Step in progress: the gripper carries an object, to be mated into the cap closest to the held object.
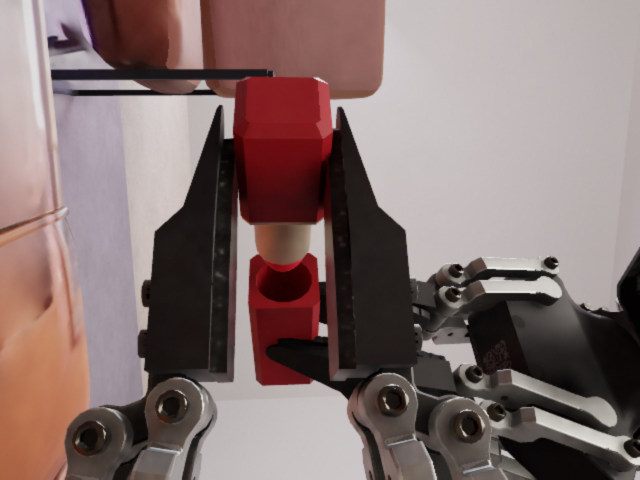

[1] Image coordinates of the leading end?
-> x=282, y=262
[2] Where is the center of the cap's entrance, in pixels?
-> x=283, y=279
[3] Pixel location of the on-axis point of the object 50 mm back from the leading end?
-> x=282, y=132
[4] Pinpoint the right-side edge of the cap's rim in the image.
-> x=312, y=278
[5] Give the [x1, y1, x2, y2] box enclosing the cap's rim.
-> [255, 258, 311, 302]
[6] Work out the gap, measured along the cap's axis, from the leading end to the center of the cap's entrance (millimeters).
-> 4 mm
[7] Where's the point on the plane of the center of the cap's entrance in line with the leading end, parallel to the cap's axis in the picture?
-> x=283, y=270
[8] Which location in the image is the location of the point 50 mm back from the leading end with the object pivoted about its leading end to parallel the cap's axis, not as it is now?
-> x=279, y=120
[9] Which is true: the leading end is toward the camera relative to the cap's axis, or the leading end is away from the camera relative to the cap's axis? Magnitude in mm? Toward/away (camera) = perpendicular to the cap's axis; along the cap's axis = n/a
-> away, 4 mm
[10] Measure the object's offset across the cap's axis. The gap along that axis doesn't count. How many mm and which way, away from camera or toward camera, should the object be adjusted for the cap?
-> 4 mm toward the camera.
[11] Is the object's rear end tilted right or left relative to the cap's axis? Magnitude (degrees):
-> right, 1°
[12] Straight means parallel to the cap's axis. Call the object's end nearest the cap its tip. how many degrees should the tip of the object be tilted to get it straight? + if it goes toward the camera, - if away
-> +5°
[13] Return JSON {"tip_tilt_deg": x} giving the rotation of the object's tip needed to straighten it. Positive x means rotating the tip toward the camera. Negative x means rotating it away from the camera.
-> {"tip_tilt_deg": 5}
